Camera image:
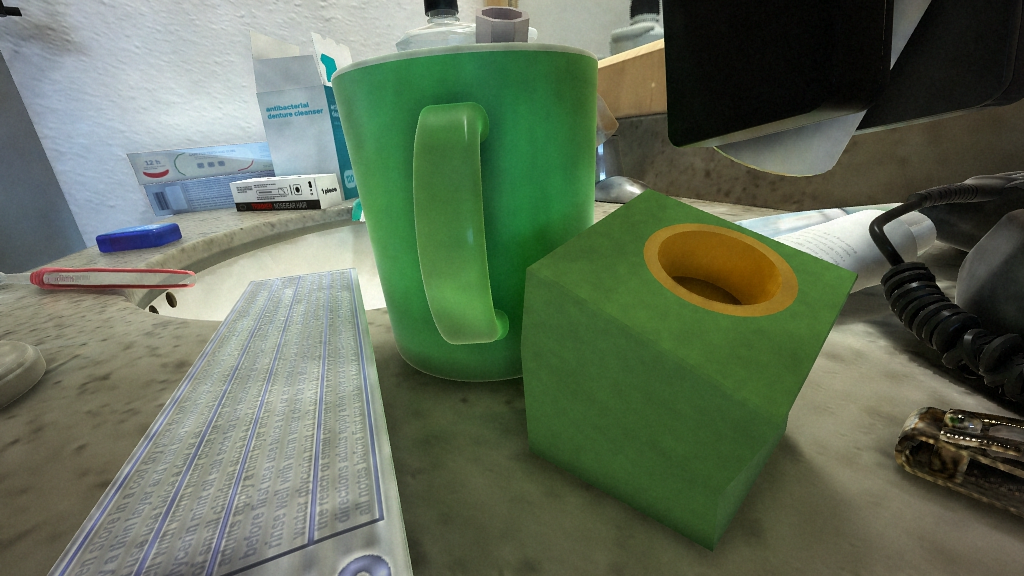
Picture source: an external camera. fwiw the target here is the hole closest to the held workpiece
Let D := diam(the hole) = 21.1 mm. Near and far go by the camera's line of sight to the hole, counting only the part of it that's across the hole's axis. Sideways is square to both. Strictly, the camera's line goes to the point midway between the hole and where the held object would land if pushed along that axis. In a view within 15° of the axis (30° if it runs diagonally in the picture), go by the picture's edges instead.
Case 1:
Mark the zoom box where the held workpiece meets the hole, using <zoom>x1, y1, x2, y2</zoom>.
<zoom>560, 80, 880, 400</zoom>
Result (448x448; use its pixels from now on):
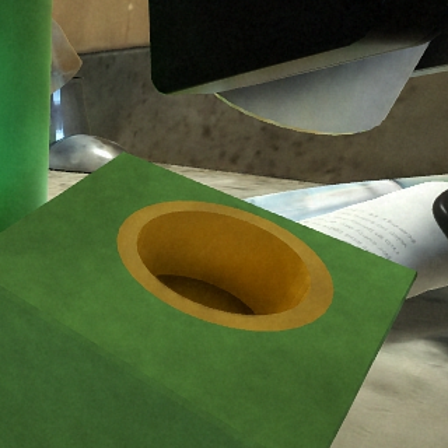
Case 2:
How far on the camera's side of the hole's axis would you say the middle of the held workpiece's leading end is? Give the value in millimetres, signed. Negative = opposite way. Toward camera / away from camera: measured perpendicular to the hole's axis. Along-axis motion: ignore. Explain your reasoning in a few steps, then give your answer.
Leading end at [286, 91], hole at [220, 257]
Gap along the axis ≈ 22.6 mm
Pushed straight in, it lands at [206, 267]
Its miss has a component of 14.8 px toward the camera
Scale that way ≈ 4.52 px/mm
Offset = 14.8 / 4.52 = 3.3 mm
Answer: 3.3
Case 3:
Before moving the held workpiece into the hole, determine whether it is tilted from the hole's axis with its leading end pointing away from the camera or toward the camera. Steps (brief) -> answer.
If it were straight, the held workpiece would be seen about 71° from end-on
It's seen about 70° from end-on
Its rear end leans 71 - 70 = 1° toward the camera, so its leading end points away from the camera
Answer: Away
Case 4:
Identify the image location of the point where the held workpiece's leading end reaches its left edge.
[198, 63]
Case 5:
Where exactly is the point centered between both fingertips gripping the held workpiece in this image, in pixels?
[377, 65]
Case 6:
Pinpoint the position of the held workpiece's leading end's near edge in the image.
[269, 126]
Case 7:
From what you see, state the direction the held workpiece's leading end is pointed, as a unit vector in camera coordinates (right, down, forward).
[-0.08, 0.70, 0.71]
